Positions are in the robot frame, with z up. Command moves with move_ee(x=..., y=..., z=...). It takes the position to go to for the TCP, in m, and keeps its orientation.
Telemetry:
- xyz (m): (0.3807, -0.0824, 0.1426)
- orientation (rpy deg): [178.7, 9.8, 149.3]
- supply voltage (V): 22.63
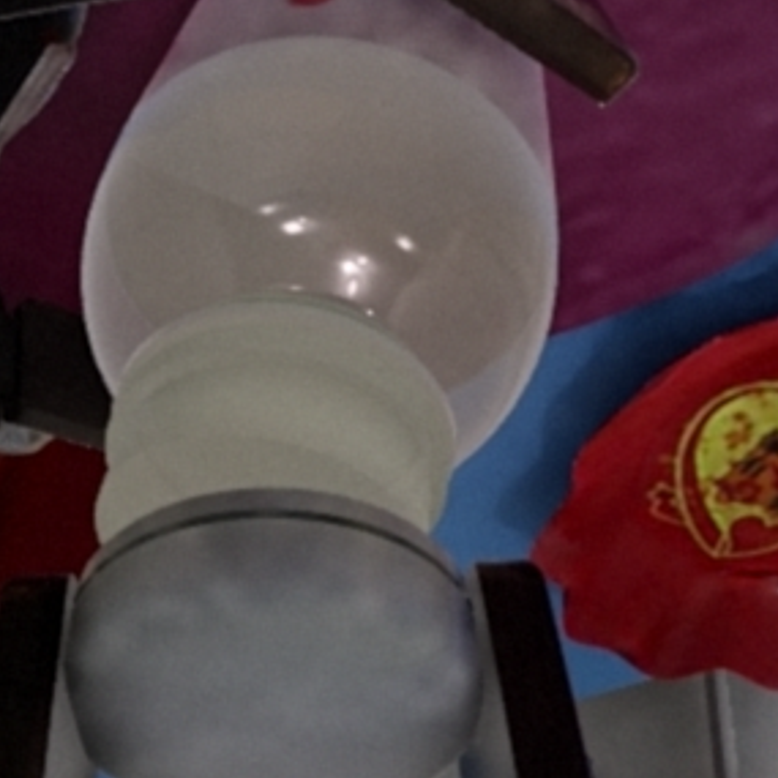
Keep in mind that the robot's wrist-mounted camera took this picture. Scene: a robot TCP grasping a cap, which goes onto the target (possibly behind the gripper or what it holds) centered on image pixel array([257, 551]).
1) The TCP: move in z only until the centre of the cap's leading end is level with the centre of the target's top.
move_ee(x=0.3807, y=-0.0824, z=0.1328)
